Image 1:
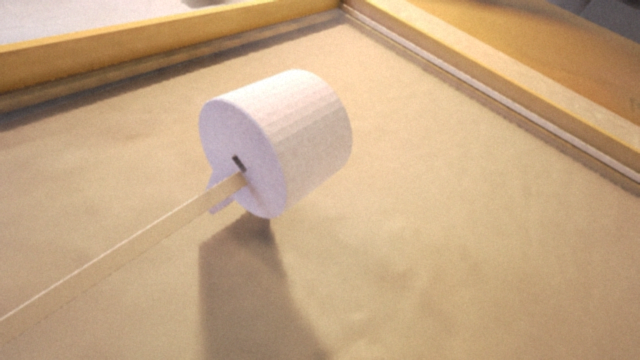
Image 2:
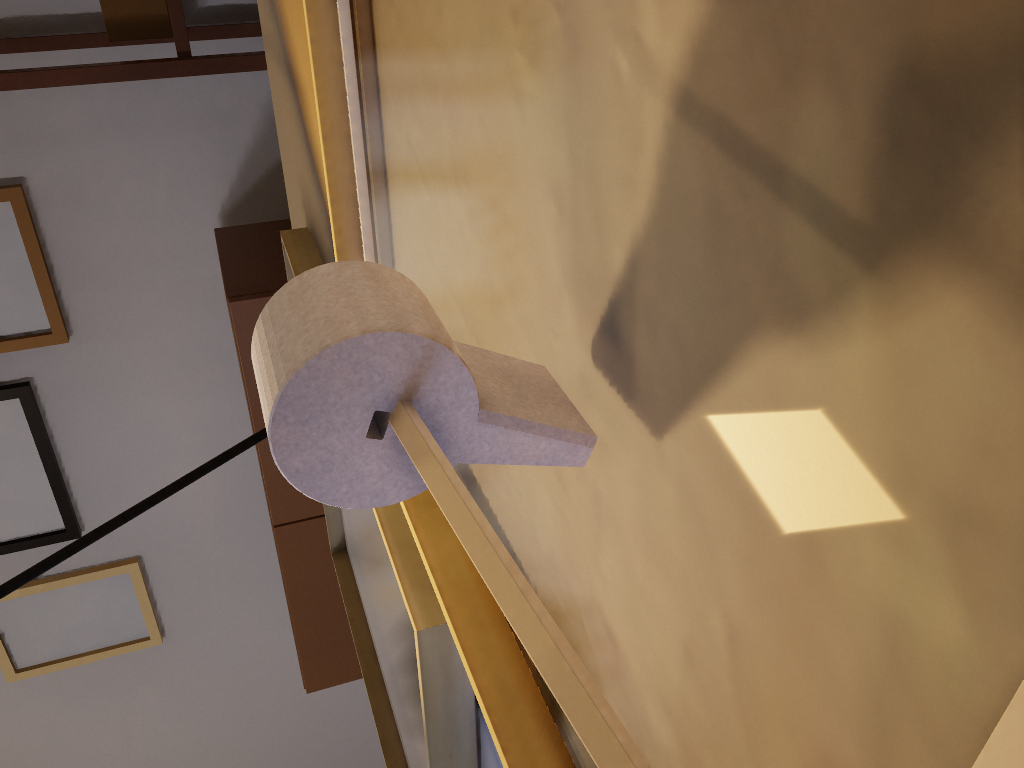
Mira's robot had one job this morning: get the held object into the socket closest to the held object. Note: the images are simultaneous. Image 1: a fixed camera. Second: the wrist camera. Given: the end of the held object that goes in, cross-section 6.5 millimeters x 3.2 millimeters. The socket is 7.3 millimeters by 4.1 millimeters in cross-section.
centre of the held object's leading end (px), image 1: [242, 177]
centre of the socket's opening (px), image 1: [239, 163]
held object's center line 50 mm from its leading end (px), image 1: [100, 272]
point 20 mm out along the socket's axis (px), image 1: [189, 191]
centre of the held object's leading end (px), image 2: [399, 412]
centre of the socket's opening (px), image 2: [378, 425]
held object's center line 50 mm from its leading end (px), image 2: [496, 559]
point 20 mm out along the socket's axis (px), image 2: [400, 479]
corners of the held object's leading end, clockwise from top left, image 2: [399, 399], [411, 402], [399, 424], [387, 421]
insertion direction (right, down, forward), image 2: [-0.34, -0.51, 0.79]
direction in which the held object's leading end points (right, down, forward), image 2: [-0.44, -0.50, 0.75]
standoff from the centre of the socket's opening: 0 mm
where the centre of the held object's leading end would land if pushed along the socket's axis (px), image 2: [399, 411]
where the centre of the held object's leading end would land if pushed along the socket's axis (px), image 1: [243, 177]

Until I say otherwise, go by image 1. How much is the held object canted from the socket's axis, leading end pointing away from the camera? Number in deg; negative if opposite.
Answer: -6

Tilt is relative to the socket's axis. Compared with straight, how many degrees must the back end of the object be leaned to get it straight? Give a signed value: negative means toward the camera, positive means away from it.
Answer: -6°

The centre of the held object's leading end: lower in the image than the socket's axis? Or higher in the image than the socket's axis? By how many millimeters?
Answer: lower, 5 mm

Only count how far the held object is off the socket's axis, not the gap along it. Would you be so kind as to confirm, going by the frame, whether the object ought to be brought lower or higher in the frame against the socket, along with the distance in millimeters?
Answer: Higher, 5 mm

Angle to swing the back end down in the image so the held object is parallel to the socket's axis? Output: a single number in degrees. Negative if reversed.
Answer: -3

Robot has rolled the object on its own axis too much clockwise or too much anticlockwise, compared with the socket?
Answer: clockwise

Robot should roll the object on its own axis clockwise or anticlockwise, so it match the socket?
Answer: anticlockwise

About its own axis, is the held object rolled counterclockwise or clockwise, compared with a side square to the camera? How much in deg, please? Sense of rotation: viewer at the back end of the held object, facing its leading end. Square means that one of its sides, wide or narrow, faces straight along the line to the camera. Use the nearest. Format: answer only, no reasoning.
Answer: clockwise, 2 deg

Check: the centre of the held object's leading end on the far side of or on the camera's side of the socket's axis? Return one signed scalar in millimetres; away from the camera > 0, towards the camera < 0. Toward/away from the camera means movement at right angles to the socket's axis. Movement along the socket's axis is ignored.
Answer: 3

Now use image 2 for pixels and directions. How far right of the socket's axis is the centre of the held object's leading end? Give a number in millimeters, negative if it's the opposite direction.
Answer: 5

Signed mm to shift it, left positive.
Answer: 5 mm

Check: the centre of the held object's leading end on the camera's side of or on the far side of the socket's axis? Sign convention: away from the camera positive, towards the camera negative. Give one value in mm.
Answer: -1

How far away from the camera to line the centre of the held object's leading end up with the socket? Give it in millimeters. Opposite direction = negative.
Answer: 1
